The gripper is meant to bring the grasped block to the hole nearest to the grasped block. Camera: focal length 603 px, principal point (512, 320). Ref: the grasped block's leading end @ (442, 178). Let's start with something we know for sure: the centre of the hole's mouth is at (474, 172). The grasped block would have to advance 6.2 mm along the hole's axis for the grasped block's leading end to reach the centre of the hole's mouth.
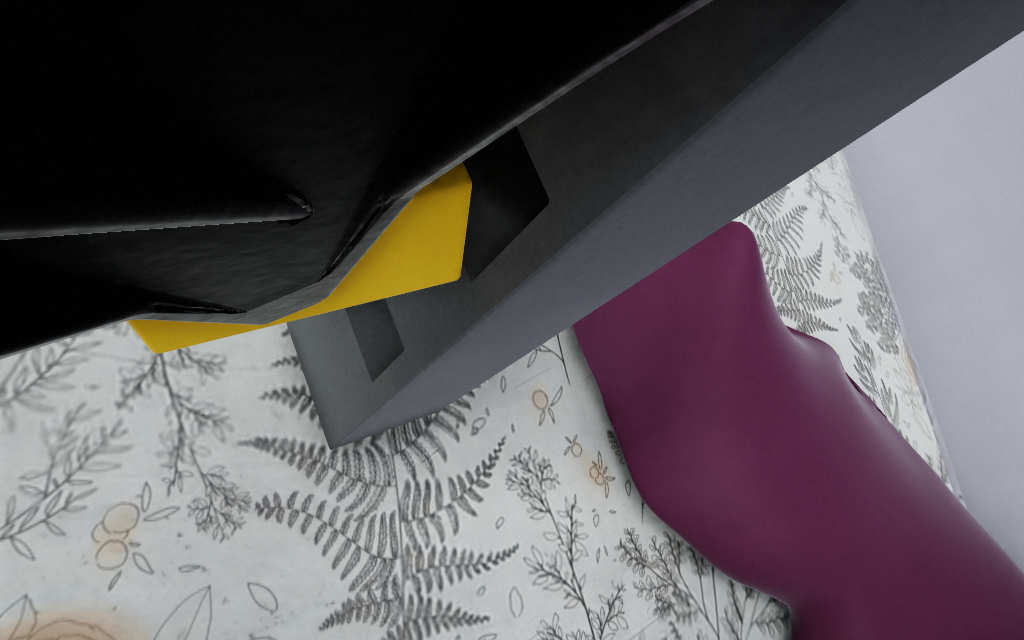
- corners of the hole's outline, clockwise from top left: (478, 41), (550, 202), (471, 282), (416, 150)
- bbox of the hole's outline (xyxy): [416, 41, 550, 282]
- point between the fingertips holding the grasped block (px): (321, 189)
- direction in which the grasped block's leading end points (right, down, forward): [0.92, -0.25, 0.30]
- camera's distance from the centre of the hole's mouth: 10.7 cm
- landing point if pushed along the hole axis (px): (473, 175)

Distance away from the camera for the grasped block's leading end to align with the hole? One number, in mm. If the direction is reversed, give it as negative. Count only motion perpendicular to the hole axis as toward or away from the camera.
-0.3

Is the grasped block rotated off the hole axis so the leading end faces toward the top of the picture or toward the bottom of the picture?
up

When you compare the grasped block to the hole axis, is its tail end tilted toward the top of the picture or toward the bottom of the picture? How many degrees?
4 deg down

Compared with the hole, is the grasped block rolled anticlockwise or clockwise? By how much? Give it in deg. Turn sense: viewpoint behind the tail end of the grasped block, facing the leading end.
13 deg anticlockwise

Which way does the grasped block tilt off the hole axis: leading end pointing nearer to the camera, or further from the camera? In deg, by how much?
16 deg nearer

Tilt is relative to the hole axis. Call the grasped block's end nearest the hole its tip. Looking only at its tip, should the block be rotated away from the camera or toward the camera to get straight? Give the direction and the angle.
Away from the camera, 16°
